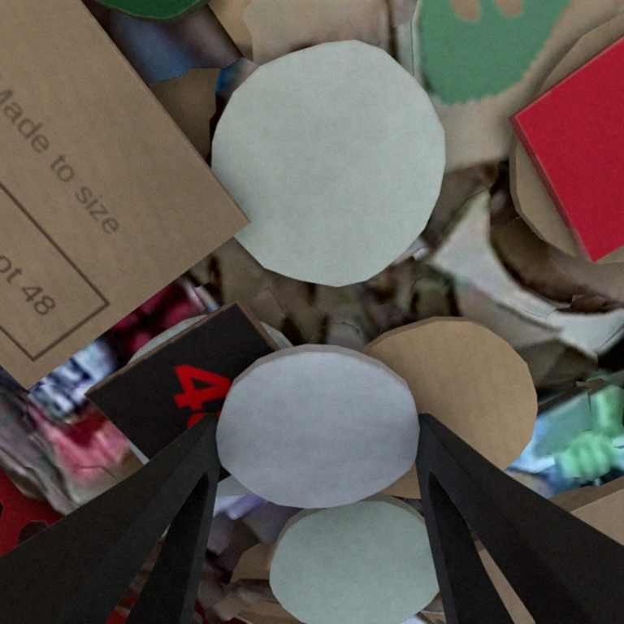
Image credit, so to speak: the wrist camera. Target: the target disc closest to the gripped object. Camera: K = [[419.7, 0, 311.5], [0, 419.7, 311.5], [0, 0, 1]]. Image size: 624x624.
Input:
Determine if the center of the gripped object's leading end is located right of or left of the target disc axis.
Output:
left

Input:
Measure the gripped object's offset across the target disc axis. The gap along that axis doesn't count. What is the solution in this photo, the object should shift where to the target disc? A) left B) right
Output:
B

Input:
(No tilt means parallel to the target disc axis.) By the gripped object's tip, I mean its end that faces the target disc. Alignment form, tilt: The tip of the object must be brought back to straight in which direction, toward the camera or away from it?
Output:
The tip must be brought back 6.6° away from the camera.

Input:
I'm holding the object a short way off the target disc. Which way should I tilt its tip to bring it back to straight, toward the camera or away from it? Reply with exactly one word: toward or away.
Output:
away
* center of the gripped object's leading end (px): [318, 431]
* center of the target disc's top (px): [431, 418]
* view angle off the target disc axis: 36.4°
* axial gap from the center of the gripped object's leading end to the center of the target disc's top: 3 mm
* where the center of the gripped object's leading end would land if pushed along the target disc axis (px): [318, 423]
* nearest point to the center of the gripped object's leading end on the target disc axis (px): [434, 426]
